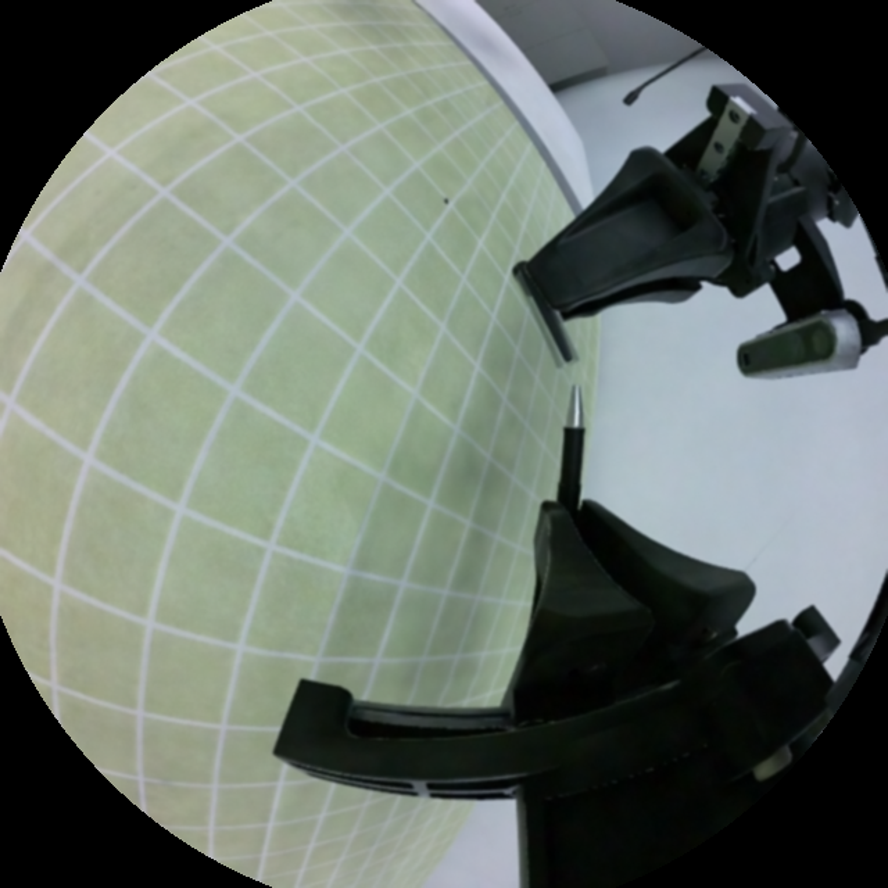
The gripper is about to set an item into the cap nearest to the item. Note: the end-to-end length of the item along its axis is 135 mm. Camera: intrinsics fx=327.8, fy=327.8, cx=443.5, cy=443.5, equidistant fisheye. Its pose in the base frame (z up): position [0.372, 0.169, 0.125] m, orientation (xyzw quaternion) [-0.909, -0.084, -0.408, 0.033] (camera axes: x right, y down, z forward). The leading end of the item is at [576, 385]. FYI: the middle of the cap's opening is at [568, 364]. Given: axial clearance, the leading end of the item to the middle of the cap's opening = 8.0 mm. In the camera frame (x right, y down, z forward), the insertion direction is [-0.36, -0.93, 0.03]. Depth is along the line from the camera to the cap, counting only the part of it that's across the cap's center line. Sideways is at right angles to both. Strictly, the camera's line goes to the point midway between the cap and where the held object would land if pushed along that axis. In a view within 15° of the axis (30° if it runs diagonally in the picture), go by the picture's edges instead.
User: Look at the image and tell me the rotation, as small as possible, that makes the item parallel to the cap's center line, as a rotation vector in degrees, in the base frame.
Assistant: [-22, -7, 8]
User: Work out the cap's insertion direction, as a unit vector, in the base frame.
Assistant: [-0.38, 0.88, -0.30]
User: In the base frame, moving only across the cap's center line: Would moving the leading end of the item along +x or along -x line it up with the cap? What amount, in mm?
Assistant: Hard to tell from this view: somewhere between 1.0 mm -x and 10.0 mm +x. I'd look again from closer, or from another side.
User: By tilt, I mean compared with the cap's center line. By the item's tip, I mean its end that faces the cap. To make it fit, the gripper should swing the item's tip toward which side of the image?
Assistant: Left
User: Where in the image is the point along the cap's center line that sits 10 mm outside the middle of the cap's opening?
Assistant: [579, 389]
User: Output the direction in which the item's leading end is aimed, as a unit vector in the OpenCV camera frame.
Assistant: [0.02, -0.99, -0.14]
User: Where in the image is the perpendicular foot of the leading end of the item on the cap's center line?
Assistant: [577, 384]
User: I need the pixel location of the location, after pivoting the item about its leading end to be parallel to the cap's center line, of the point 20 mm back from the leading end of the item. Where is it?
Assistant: [595, 436]
